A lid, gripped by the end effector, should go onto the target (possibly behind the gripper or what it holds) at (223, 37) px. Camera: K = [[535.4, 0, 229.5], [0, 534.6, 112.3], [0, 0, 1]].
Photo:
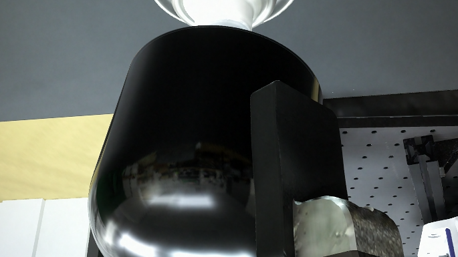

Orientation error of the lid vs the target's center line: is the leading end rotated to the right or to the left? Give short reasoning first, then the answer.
Leading end at (224, 98)
30 mm back along its center line: (205, 193)
If it were straight, that would be at (223, 202)
The difference has a component of 18.5 px to the left
At about 4.18 px/mm, that's 18.5 / 4.18 = 4.4 mm
Its rear end leans asin(4.4 / 30) = 8° that way, so its leading end points to the right
Answer: right
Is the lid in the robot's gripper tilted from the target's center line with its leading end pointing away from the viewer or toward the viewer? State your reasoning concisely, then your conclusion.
If it were straight, the lid would be seen about 58° from end-on
It's seen about 50° from end-on
Its rear end leans 58 - 50 = 8° toward the viewer, so its leading end points away from the viewer
Answer: away
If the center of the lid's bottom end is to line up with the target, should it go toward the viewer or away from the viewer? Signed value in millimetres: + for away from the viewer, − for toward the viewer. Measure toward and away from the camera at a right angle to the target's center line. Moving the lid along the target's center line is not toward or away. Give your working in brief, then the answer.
Leading end at (224, 98), target at (223, 37)
Gap along the axis ≈ 22.3 mm
Pushed straight on, it lands at (224, 34)
Its miss has a component of 3.4 px toward the viewer
Scale that way ≈ 2.17 px/mm
Offset = 3.4 / 2.17 = 1.6 mm
Answer: 1.6
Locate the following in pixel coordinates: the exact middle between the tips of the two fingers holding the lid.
(212, 134)
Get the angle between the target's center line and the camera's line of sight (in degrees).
51°
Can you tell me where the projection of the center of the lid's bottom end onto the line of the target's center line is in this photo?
(223, 101)
